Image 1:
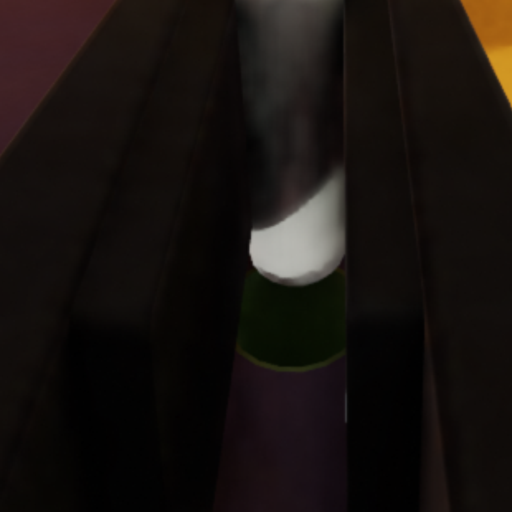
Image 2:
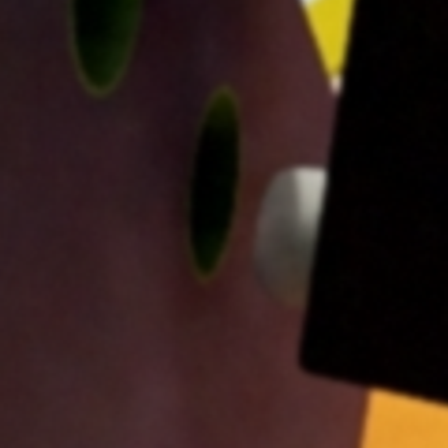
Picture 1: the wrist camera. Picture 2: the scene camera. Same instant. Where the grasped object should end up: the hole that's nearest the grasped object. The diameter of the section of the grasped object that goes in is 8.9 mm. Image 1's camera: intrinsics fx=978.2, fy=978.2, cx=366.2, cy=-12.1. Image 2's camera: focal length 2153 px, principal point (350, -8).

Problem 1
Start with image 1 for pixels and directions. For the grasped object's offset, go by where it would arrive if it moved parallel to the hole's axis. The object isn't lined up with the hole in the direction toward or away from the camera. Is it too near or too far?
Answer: Too far

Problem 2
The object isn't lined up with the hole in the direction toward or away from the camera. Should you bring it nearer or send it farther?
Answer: Nearer

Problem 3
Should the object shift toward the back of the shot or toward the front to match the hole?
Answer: Toward the front
